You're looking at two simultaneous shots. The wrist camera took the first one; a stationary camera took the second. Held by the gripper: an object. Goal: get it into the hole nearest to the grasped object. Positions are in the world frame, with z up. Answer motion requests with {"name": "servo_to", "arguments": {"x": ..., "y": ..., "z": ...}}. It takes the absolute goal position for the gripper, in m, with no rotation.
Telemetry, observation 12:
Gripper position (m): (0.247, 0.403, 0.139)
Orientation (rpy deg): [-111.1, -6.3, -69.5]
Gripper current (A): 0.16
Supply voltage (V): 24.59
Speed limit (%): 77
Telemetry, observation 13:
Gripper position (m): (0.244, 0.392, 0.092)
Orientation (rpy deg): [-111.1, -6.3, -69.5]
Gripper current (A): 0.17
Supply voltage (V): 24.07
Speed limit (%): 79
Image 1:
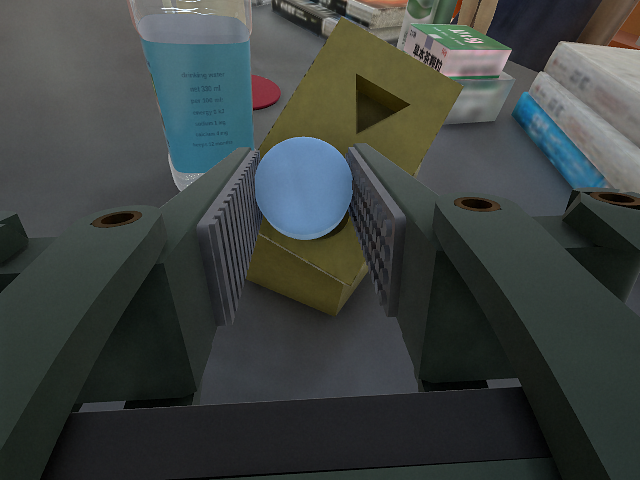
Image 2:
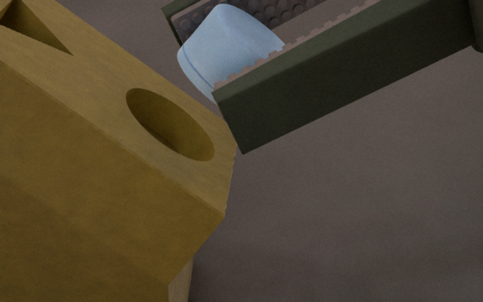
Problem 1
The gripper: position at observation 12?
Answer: (0.247, 0.403, 0.139)
